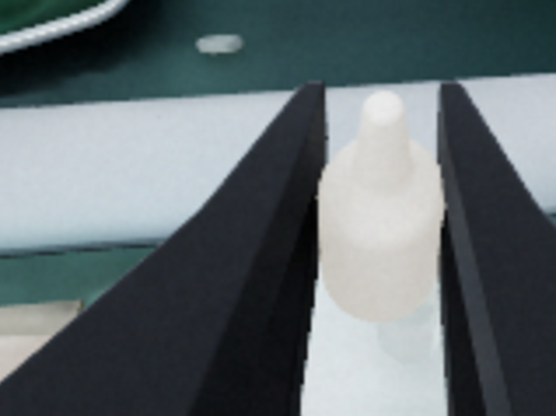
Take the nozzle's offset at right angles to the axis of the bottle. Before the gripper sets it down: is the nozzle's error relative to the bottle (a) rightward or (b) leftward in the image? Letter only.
b
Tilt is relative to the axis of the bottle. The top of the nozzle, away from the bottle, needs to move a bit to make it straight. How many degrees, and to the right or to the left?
1.6° to the left
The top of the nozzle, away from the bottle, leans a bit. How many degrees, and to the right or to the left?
1.6° to the right
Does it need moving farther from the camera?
Yes.
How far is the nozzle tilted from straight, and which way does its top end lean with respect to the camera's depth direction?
8.3 degrees, top end away from the camera
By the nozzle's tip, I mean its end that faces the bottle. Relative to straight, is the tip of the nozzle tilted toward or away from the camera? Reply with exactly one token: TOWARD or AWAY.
TOWARD
